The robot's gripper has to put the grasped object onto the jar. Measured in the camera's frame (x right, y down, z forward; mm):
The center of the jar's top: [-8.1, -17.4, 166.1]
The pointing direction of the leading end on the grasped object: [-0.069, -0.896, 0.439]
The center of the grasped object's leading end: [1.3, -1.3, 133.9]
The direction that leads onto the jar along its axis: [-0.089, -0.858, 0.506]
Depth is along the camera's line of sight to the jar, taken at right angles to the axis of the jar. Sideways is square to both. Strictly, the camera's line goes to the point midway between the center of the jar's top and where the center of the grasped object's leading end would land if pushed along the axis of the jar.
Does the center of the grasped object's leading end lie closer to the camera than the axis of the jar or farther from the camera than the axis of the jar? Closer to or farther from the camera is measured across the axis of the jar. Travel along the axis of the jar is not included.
Closer
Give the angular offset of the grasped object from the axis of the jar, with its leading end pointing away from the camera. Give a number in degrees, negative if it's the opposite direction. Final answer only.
-4.4
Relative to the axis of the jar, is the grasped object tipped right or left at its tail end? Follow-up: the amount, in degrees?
Left, 1.3°
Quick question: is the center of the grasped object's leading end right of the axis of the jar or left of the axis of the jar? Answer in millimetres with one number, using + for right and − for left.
+7.4
